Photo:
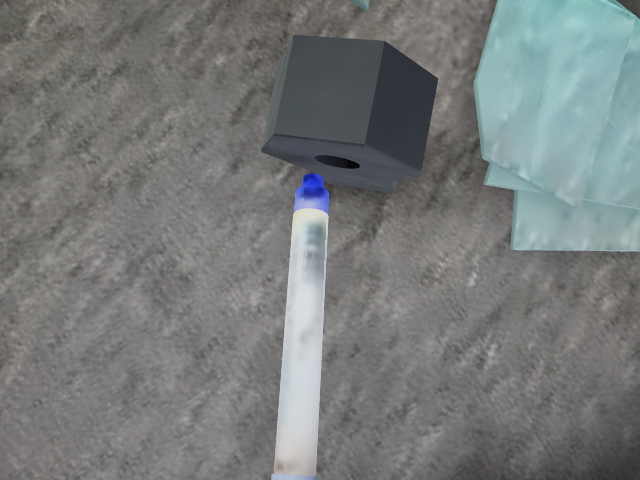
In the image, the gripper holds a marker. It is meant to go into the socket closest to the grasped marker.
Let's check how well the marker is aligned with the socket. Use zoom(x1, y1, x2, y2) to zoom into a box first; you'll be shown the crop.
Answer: zoom(250, 110, 400, 260)
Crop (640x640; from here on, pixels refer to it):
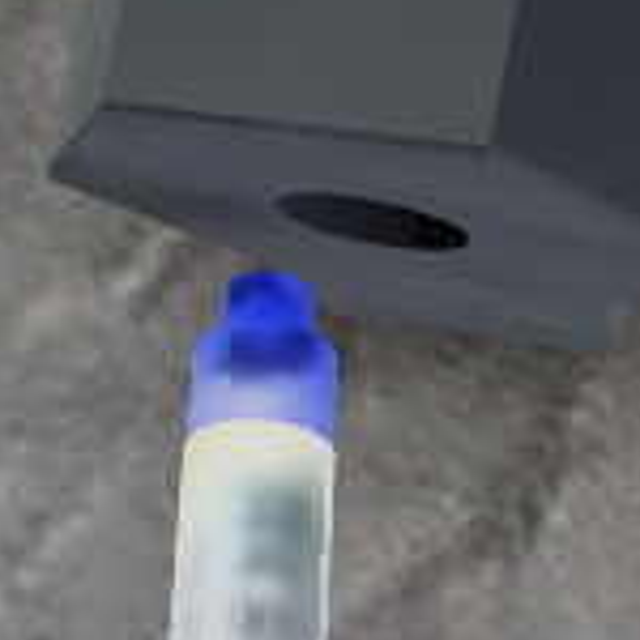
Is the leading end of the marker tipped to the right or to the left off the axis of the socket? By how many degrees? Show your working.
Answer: Leading end at x=269, y=292
20 mm back along its center line: x=253, y=538
If it were straight, that would be at x=216, y=554
The difference has a component of 34.1 px to the right
At about 13.73 px/mm, that's 34.1 / 13.73 = 2.5 mm
Its tail end leans asin(2.5 / 20) = 7° that way, so its leading end points to the left
=> 7 degrees left
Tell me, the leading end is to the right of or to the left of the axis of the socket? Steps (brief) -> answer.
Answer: Leading end at x=269, y=292, socket at x=371, y=222
Gap along the axis ≈ 6.1 mm
Pushed straight in, it lands at x=284, y=213
Its miss has a component of 87.3 px to the left
Scale that way ≈ 13.45 px/mm
Offset = 87.3 / 13.45 = 6.5 mm
=> left
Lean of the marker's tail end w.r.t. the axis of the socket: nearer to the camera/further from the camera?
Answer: nearer
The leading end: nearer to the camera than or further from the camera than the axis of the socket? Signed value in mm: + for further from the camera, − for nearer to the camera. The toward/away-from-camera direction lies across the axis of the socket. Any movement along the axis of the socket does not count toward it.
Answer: 2.8
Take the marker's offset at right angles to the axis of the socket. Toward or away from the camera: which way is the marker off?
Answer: Away from the camera
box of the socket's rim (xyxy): [273, 193, 469, 250]
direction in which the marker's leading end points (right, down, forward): [0.05, -0.92, 0.38]
